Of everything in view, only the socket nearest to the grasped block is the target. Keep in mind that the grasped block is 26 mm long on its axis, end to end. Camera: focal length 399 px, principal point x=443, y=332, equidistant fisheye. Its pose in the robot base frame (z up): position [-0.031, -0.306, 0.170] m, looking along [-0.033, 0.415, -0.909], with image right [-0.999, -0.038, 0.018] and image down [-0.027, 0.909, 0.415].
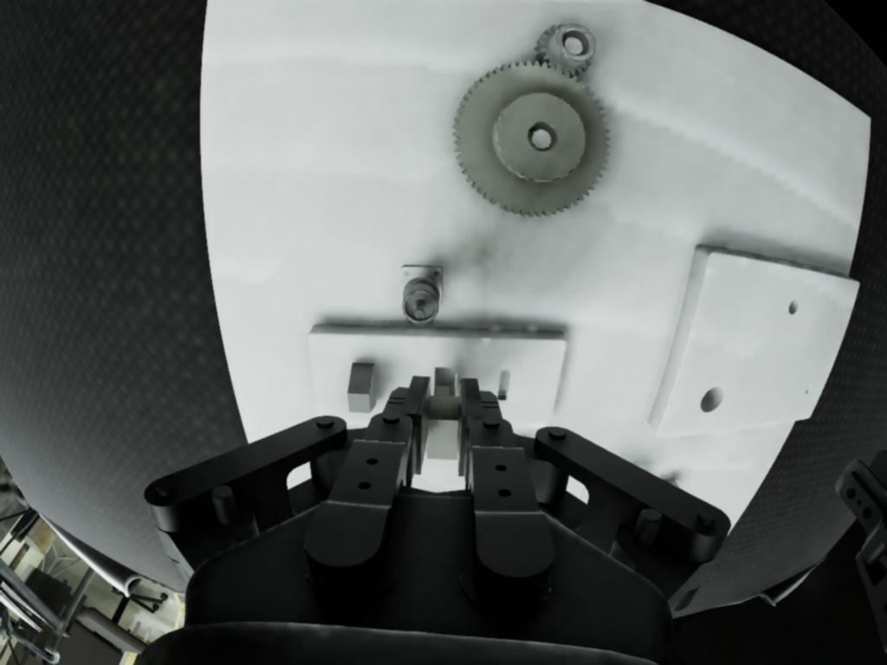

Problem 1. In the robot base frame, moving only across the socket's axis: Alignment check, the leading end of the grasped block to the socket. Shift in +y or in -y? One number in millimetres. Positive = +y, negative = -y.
-3.4

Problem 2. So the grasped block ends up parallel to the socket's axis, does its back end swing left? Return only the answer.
no

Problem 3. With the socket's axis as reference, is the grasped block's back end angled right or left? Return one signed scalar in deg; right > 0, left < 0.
-3

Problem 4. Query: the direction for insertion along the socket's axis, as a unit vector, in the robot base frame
[0.00, 0.00, -1.00]

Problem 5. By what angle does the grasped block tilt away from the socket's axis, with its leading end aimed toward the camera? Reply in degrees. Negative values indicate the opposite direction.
2

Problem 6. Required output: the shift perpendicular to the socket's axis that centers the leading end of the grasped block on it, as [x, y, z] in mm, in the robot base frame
[-0.3, -3.4, 0.0]

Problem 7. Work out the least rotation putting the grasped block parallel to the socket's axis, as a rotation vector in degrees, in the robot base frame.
[2, -3, 0]

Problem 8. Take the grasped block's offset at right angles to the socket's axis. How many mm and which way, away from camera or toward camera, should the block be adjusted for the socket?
3.3 mm toward the camera.

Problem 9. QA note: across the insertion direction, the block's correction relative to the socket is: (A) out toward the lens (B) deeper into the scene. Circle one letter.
A
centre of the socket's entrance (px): x=445, y=385
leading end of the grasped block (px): x=445, y=401
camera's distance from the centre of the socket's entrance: 18.4 cm
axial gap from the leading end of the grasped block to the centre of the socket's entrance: 8.5 mm
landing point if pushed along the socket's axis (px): x=444, y=391
